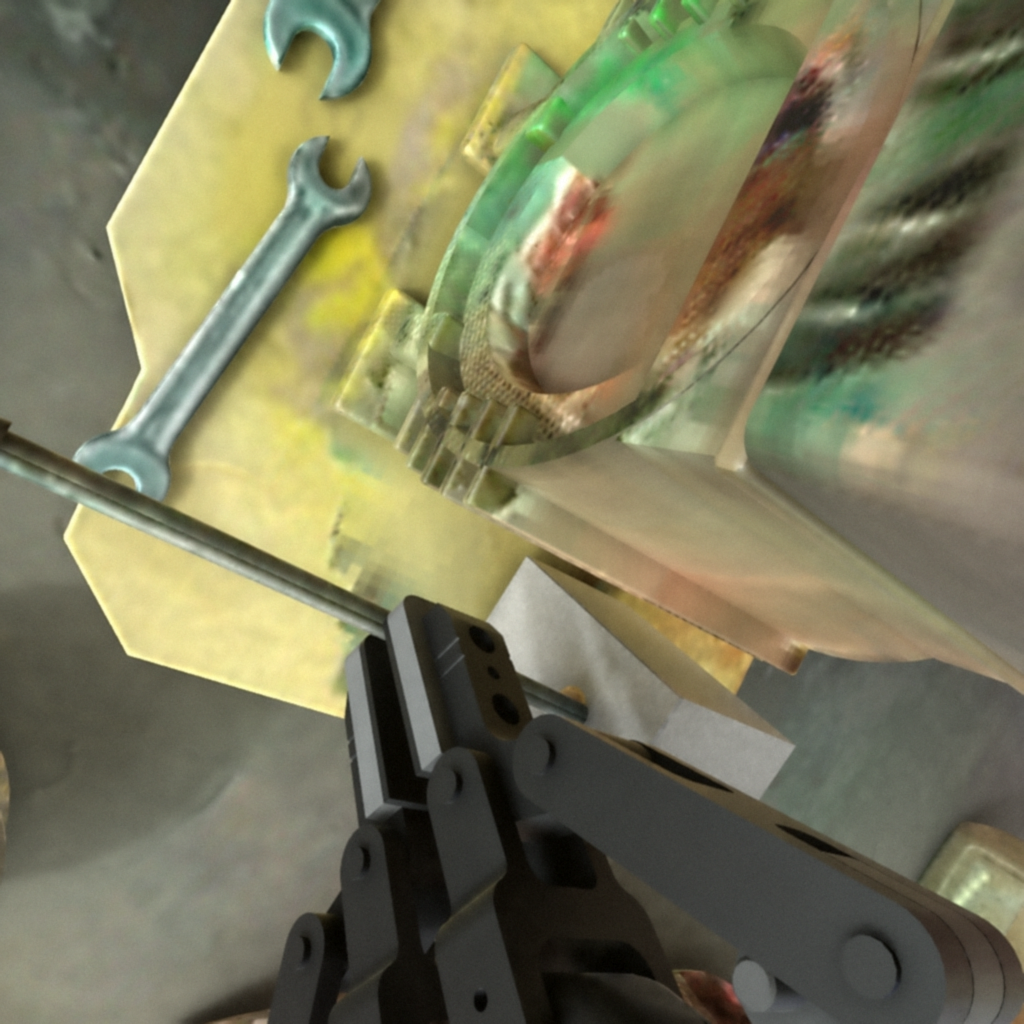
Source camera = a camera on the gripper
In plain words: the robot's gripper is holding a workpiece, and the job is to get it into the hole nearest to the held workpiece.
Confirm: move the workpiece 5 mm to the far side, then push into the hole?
Not yet. Tilt the workpiece's tail end 4° toward the bottom of the picture, pivoting on its leading end. Then make that move, and slide it straight in.
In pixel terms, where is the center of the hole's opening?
(567, 710)
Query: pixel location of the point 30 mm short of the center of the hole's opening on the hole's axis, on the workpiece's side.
(475, 677)
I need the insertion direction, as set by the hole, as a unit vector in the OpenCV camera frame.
[0.74, 0.39, 0.54]
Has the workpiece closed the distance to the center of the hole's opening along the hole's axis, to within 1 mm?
yes
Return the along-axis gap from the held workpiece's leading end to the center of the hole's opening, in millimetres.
0 mm
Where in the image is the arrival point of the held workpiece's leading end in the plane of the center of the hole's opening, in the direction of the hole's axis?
(580, 715)
